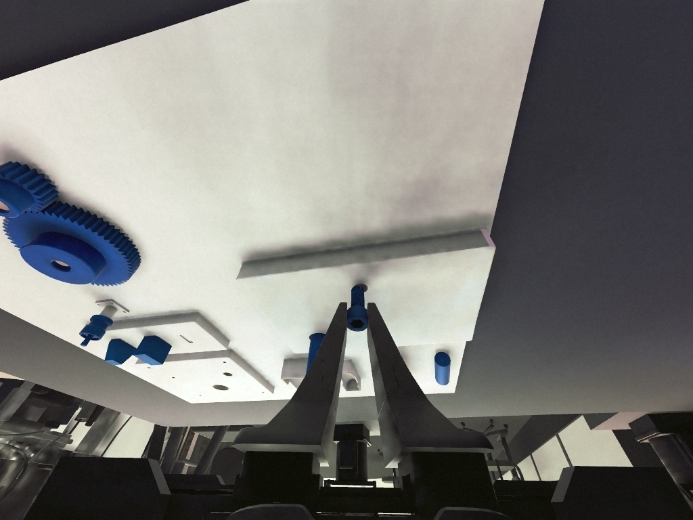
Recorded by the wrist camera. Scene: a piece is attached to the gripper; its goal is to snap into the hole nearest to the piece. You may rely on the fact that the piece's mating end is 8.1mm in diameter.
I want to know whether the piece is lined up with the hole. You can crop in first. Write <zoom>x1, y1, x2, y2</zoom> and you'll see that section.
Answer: <zoom>310, 260, 410, 360</zoom>
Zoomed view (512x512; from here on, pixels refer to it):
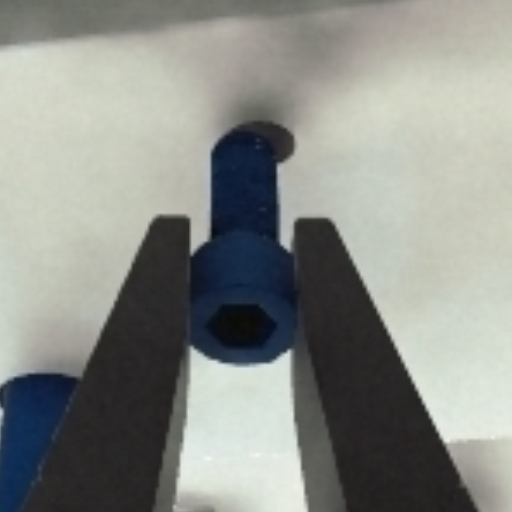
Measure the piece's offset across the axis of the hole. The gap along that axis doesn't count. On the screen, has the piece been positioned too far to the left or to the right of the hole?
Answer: It has been positioned too far to the left.
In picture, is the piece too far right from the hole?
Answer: No
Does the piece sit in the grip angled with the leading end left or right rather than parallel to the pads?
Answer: right
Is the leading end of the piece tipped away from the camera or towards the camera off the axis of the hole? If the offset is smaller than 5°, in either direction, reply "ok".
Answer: away
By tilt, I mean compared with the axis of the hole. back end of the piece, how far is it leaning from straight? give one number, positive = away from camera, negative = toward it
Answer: -12°
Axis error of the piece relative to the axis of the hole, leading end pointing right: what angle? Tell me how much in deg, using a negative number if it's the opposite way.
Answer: 0
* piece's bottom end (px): (243, 153)
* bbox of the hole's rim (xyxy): [222, 122, 295, 168]
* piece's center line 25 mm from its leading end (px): (241, 304)
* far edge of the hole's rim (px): (258, 168)
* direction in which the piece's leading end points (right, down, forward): [0.04, -0.56, 0.83]
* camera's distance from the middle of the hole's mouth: 16.7 cm
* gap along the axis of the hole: 1.5 mm
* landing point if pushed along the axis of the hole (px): (243, 143)
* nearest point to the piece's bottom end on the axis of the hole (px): (258, 155)
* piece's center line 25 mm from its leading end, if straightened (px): (243, 334)
